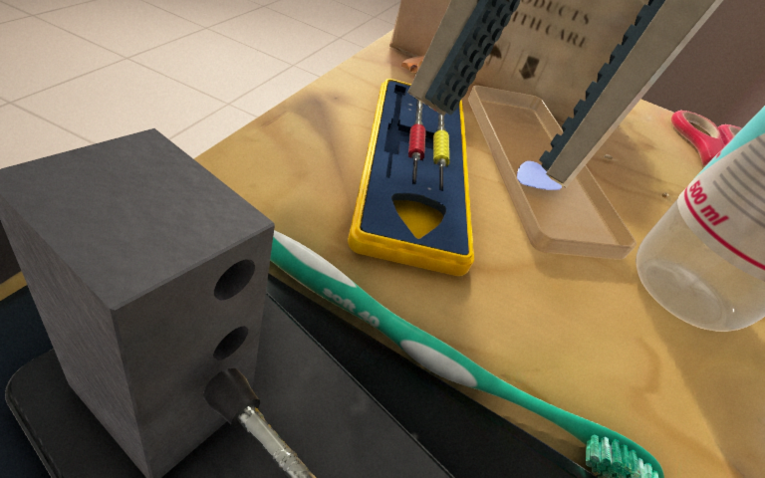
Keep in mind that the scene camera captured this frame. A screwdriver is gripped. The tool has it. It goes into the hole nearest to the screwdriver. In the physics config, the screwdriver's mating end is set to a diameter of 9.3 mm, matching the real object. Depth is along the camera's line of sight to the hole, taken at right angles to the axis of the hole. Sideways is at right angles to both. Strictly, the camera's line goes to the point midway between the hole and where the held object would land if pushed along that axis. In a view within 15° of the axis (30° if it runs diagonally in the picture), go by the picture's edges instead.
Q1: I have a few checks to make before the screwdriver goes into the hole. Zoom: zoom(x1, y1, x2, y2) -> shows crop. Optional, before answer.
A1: zoom(160, 258, 380, 478)
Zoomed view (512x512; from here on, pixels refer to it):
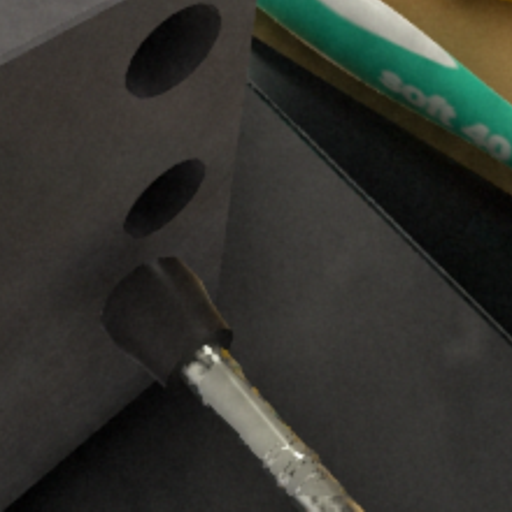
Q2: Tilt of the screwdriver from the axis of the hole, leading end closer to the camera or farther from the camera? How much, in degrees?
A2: farther, 6°
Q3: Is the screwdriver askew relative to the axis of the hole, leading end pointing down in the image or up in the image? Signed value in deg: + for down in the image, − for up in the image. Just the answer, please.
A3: -3
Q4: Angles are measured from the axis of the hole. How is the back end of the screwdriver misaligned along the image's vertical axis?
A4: Tilted down
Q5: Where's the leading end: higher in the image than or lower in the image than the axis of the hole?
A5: lower
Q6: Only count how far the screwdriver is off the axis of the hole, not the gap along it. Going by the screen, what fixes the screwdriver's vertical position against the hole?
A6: Bring it higher
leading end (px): (138, 289)
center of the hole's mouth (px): (165, 198)
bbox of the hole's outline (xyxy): [123, 158, 205, 239]
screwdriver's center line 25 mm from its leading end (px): (304, 480)
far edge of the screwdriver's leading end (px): (154, 302)
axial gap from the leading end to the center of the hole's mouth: 4.6 mm
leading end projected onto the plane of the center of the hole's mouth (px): (108, 258)
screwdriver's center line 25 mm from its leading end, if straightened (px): (320, 471)
